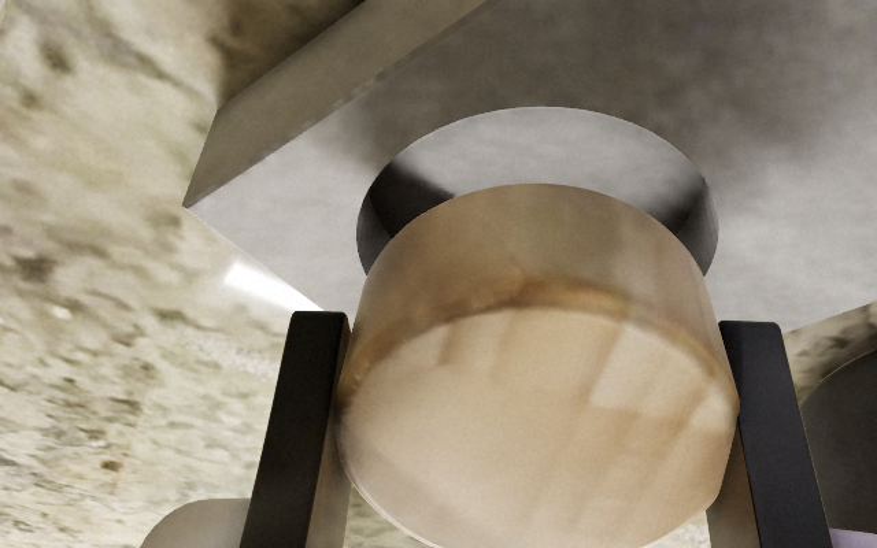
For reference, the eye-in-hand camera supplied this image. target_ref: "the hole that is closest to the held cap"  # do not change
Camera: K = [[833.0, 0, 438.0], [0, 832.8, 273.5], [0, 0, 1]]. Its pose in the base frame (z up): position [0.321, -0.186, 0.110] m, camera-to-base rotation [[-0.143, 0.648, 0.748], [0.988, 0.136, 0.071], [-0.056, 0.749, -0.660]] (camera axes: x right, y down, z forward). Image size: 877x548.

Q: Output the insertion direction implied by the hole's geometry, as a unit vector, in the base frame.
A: [0.00, 0.00, -1.00]

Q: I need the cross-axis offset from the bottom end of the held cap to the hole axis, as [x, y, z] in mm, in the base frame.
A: [-2.5, 0.0, 0.0]

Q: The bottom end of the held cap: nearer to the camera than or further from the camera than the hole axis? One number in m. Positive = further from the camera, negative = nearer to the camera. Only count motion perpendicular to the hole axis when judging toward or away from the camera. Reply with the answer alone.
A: 0.0025

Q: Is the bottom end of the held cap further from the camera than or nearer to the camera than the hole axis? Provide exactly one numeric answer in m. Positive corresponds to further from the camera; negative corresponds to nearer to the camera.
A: 0.0025

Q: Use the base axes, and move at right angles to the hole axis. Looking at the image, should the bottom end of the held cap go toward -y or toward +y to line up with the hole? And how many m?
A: 0.0000 m

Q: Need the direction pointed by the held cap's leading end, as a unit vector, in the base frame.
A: [0.19, 0.06, -0.98]

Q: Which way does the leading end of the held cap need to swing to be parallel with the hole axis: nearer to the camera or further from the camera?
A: nearer

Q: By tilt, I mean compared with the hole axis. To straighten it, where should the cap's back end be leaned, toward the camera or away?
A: It should be leaned away from the camera.

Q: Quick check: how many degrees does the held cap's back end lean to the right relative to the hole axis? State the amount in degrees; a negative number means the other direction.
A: -1

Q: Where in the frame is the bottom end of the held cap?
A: (531, 330)

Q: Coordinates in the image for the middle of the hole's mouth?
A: (533, 251)

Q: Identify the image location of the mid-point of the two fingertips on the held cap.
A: (531, 344)

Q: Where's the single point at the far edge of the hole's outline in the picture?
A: (535, 355)

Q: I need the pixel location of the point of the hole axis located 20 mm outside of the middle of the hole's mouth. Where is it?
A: (536, 359)

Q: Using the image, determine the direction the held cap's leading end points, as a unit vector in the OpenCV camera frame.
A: [0.08, -0.60, 0.80]

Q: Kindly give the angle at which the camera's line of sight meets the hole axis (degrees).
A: 47

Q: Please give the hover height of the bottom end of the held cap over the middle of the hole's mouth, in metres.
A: 0.0131

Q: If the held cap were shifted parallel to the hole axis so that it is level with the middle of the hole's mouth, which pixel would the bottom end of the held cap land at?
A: (529, 262)
